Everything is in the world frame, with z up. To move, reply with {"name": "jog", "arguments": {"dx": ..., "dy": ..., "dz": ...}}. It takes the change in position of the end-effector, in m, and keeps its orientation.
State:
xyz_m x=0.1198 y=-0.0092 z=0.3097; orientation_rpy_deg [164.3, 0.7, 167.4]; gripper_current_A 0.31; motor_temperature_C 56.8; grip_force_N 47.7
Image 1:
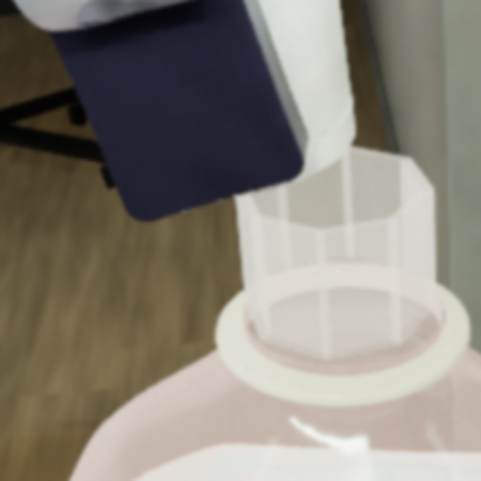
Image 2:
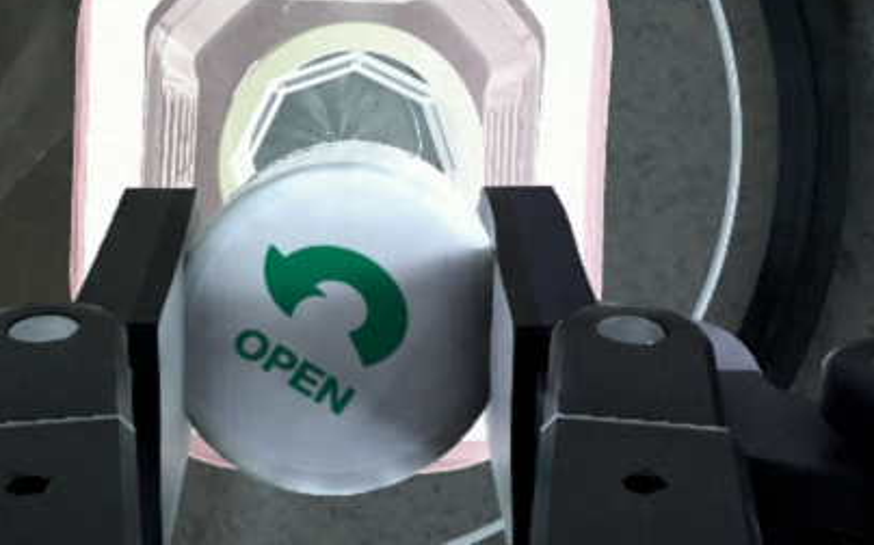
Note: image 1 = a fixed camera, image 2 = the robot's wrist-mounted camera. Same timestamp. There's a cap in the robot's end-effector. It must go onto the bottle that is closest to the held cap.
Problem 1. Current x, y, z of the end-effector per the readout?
x=0.1198 y=-0.0092 z=0.3097
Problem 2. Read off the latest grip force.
47.7 N
